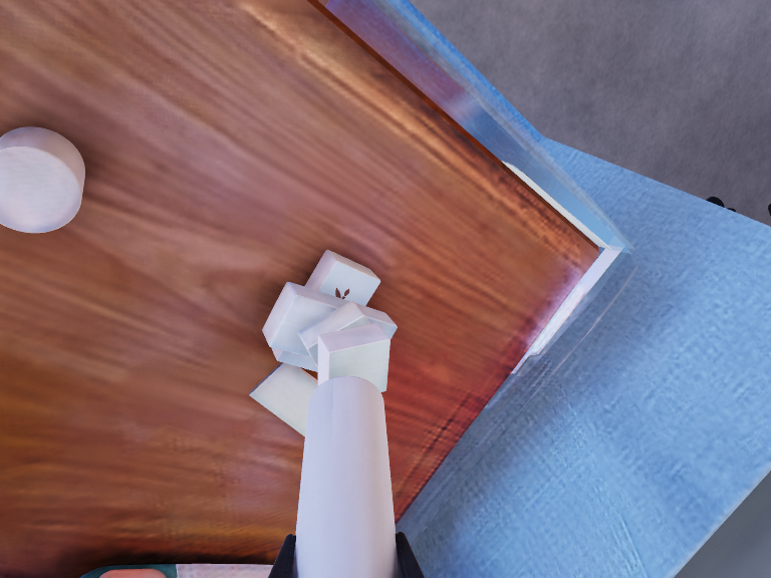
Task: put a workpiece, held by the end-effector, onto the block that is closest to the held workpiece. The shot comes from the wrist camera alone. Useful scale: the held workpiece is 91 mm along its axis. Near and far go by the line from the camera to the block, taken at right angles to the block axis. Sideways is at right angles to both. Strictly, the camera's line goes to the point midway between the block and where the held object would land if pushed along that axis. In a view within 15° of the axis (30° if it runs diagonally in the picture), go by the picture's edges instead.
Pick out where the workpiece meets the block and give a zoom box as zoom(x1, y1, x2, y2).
zoom(200, 238, 540, 578)
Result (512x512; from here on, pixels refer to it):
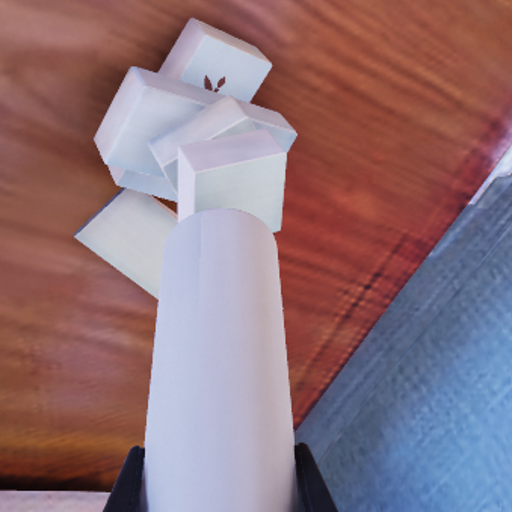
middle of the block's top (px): (240, 203)
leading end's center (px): (220, 250)
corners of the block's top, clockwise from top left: (193, 172), (287, 152), (281, 231), (193, 254)
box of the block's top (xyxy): [193, 152, 287, 254]
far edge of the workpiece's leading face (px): (241, 288)
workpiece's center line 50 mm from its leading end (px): (223, 413)
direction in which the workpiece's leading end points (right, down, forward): [-0.08, -0.49, 0.87]
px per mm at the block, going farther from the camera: 2.4
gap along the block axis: 19.5 mm
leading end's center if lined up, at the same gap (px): (267, 244)
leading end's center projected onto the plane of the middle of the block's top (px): (195, 207)
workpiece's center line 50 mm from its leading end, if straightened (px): (305, 396)
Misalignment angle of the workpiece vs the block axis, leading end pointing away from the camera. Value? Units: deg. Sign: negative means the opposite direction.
8.7
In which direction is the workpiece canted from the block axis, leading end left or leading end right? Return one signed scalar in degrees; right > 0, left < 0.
18.9
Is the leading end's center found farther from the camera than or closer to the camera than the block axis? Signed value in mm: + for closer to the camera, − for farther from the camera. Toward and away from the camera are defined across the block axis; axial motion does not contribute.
8.3
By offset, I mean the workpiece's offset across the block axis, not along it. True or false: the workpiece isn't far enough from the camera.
True
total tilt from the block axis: 20.8°
